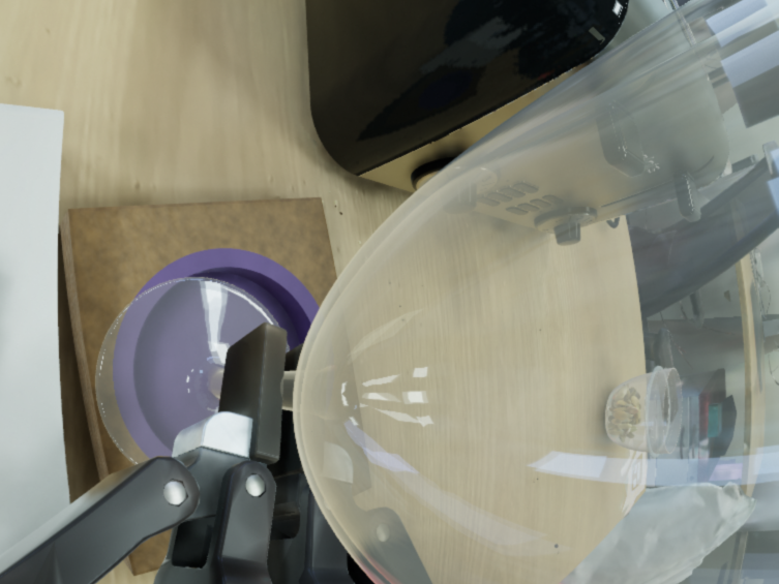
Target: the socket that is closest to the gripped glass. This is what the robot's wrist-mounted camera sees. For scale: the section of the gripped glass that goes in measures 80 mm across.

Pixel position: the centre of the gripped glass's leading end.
(201, 382)

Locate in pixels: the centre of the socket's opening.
(235, 369)

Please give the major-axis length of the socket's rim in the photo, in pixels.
203 px

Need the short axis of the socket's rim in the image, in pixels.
186 px

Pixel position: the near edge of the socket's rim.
(134, 357)

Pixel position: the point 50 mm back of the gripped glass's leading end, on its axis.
(266, 388)

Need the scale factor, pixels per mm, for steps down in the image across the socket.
2.4

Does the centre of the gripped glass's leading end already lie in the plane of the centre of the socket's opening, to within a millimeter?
no

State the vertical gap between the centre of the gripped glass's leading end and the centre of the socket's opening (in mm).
7.4 mm

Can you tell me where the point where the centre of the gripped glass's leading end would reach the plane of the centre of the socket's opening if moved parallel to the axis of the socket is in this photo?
(194, 381)

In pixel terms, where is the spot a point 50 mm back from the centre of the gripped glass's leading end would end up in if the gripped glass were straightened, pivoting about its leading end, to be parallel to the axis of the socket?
(268, 390)

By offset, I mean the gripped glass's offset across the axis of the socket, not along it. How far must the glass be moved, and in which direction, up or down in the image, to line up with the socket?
6.4 mm up

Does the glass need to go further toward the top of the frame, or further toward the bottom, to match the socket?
Further toward the top

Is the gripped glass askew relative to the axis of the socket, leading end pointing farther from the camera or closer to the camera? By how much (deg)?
farther, 1°

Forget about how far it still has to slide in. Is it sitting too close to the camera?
Yes

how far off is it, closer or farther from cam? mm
closer, 17.3 mm
